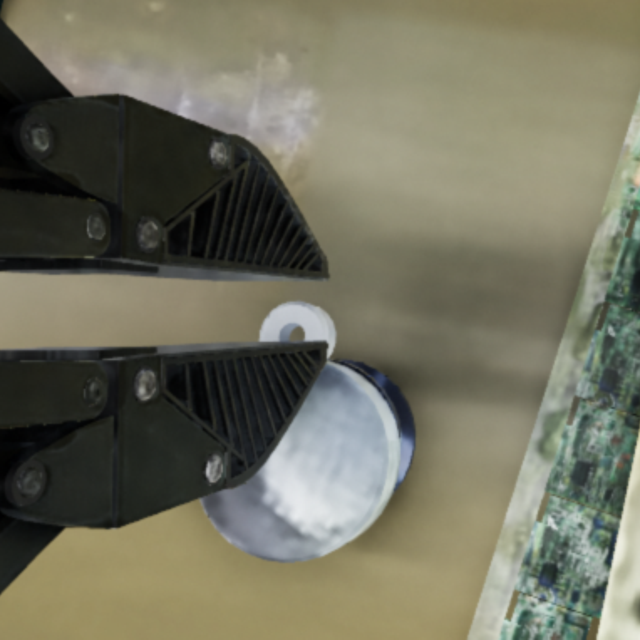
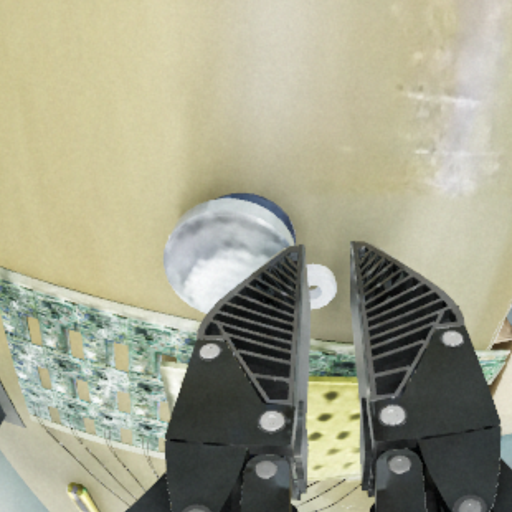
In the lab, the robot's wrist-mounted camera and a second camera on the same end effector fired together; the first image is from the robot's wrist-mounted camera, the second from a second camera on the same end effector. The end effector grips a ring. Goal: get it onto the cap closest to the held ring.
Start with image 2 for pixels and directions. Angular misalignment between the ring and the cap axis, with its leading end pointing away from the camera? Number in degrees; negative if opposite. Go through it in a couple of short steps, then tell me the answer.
Leading end at (310, 283)
10 mm back along its center line: (314, 302)
If it were straight, that would be at (312, 302)
The difference has a component of 0.3 px toward the camera
At about 2.41 px/mm, that's 0.3 / 2.41 = 0.1 mm
Its tail end leans asin(0.1 / 10) = 1° that way, so its leading end points away from the camera
=> 1
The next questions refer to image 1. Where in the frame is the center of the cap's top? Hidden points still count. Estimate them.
(288, 459)
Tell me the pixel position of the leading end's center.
(301, 338)
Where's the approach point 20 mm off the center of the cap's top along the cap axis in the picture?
(244, 468)
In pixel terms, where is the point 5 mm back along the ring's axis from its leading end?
(291, 336)
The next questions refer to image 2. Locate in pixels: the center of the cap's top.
(228, 271)
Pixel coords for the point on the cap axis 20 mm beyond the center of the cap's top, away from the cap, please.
(222, 309)
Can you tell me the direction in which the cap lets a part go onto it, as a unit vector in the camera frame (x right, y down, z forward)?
[0.00, -0.34, 0.94]
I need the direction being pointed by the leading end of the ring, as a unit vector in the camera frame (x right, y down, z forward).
[-0.06, -0.33, 0.94]
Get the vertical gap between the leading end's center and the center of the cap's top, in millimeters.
4.7
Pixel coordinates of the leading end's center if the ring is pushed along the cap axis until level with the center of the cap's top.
(310, 275)
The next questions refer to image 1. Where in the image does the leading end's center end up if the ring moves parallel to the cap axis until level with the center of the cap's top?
(310, 339)
